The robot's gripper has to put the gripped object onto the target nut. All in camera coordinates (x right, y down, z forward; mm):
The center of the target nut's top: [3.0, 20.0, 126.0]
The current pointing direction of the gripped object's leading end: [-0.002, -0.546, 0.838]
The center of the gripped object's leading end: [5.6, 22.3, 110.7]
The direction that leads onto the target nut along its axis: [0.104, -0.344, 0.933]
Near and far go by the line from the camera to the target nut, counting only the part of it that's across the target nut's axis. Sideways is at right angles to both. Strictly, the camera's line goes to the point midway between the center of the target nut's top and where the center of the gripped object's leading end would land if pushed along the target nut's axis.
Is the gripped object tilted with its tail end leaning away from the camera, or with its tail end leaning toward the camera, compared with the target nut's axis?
Away

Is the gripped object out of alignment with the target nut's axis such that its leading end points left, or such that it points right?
Left

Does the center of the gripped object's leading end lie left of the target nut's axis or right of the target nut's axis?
Right

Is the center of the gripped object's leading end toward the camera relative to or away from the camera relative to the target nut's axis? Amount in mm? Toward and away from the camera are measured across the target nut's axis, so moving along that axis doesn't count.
3.6 mm toward
